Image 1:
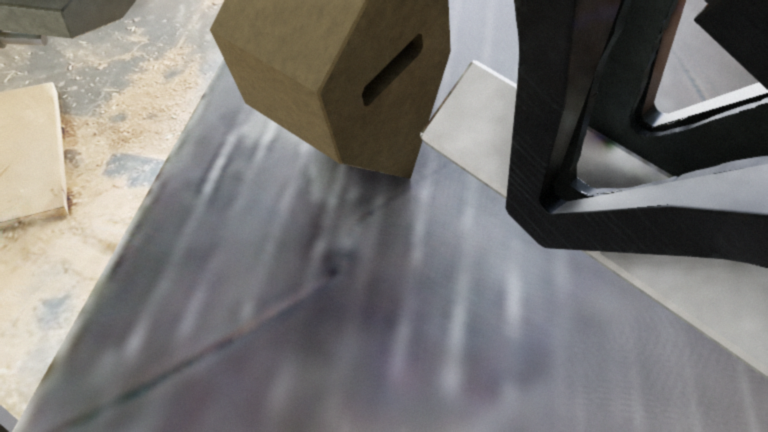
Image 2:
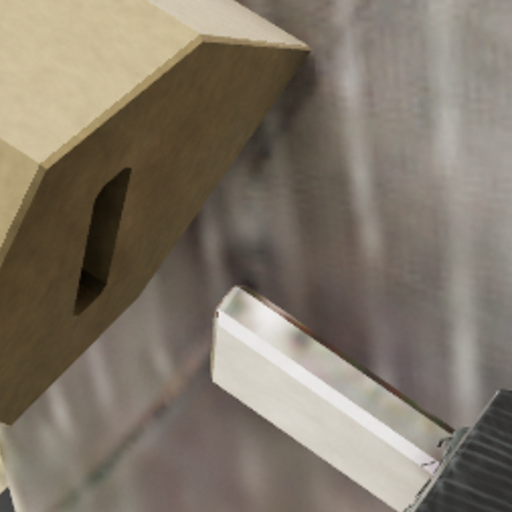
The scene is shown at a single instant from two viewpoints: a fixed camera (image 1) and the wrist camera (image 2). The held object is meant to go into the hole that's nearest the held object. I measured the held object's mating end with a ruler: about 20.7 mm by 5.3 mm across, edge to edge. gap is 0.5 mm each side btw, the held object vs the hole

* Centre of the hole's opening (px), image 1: (393, 69)
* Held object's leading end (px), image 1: (445, 98)
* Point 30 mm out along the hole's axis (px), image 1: (503, 128)
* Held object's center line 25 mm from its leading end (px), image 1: (539, 160)
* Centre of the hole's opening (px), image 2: (101, 245)
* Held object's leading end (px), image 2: (216, 327)
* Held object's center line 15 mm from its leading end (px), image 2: (336, 407)
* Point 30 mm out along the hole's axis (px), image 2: (337, 400)
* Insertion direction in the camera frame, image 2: [-0.83, -0.53, 0.14]
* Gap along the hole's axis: 15.2 mm
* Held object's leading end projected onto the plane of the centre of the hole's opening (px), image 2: (98, 249)
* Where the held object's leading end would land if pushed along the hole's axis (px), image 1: (392, 69)
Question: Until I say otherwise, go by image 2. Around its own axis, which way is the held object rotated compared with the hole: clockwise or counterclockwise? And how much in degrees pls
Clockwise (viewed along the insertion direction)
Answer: 19° counterclockwise
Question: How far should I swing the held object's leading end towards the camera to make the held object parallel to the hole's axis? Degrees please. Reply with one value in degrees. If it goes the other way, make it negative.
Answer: -5
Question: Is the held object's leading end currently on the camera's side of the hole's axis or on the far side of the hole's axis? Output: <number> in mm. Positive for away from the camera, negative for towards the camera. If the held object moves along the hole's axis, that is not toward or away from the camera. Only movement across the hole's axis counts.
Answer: 0.2
